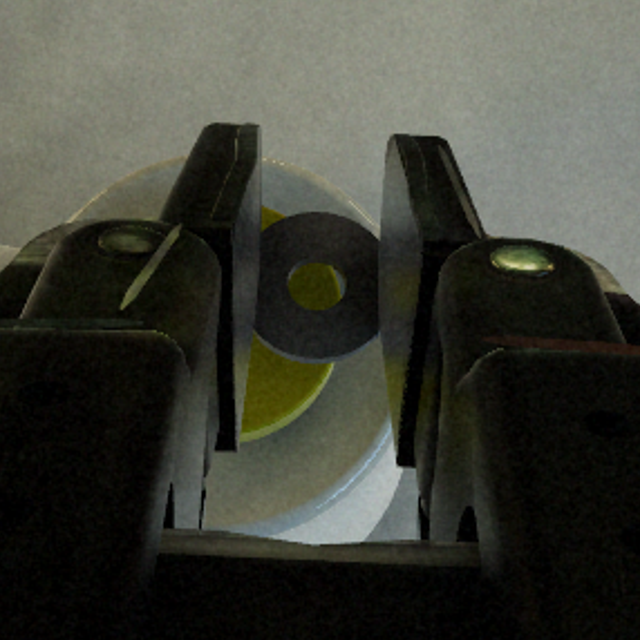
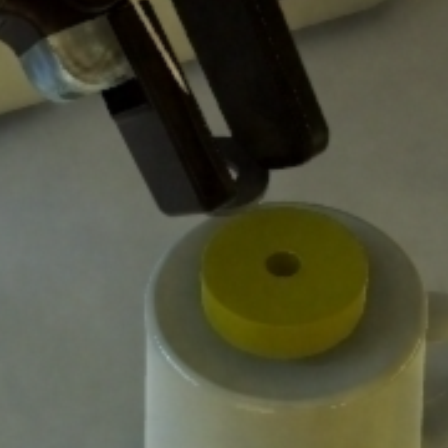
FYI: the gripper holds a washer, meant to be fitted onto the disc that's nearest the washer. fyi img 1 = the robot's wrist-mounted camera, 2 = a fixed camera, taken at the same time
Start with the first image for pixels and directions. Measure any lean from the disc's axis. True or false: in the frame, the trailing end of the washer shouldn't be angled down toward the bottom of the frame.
False

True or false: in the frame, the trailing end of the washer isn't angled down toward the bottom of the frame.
True

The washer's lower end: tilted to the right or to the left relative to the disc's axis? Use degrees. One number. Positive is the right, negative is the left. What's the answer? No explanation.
-0.3

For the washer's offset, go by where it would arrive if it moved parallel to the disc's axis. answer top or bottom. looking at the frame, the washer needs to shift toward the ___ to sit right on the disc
top

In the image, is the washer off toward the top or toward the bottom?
Bottom
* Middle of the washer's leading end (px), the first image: [316, 289]
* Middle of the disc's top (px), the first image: [221, 312]
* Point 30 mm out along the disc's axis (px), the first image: [207, 255]
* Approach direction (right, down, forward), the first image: [-0.06, 0.31, 0.95]
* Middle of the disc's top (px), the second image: [283, 263]
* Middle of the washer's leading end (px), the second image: [219, 178]
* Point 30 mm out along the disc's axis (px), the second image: [285, 158]
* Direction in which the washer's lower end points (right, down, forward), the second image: [0.04, 0.58, 0.82]
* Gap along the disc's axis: 0.0302 m
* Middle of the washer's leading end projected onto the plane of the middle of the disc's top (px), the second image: [224, 283]
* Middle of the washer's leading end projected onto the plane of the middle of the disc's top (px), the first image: [310, 340]

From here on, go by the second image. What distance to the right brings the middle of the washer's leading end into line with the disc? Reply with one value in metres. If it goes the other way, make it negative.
0.0128

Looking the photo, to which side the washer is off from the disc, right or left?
Left
